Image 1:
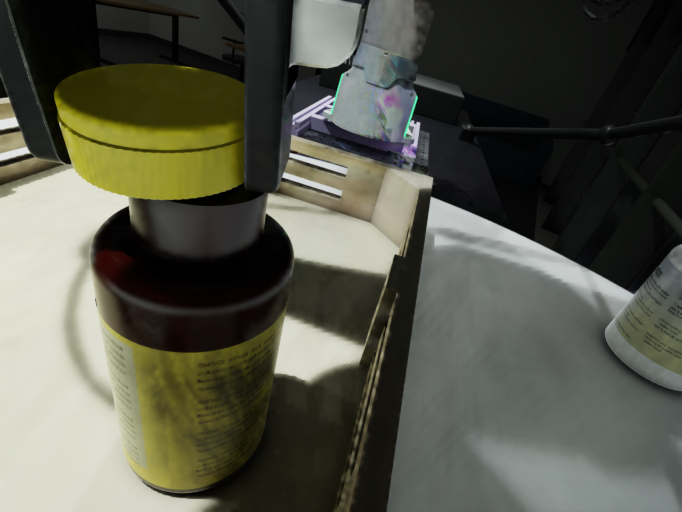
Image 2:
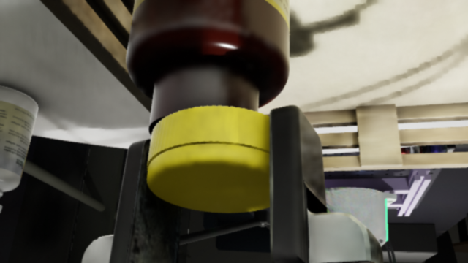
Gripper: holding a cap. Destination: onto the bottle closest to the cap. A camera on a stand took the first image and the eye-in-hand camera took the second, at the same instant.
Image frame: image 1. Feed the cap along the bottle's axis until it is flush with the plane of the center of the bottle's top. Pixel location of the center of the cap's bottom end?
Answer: [174, 167]

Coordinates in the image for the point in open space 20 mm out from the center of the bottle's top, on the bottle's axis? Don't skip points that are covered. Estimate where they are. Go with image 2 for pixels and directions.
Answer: [198, 202]

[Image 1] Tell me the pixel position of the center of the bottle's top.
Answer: [202, 173]

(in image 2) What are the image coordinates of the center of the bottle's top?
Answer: [203, 135]

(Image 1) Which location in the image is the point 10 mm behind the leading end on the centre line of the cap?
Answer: [168, 111]

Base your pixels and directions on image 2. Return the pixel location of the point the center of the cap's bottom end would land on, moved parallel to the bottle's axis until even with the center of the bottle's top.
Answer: [223, 132]

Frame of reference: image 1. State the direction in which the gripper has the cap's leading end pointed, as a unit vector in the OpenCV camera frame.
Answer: [-0.15, 0.76, 0.63]

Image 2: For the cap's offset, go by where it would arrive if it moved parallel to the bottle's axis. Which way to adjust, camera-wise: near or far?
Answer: Far.

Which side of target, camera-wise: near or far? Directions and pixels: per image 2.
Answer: Near.

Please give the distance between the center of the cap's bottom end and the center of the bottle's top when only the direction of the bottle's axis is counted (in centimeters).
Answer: 0.33 cm

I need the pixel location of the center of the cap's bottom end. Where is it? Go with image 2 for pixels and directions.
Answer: [222, 143]

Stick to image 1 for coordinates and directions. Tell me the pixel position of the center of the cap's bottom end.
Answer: [174, 154]

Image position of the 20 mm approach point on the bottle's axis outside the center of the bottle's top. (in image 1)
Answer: [203, 85]

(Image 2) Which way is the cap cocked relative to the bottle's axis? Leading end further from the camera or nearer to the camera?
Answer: Further

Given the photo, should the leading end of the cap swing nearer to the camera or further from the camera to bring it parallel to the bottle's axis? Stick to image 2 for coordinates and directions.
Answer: Nearer

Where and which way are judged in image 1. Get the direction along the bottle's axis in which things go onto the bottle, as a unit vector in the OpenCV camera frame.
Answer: [-0.22, 0.81, 0.54]

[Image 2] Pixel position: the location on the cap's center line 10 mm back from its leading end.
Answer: [220, 175]

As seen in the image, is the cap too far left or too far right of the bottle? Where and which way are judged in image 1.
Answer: Too far left
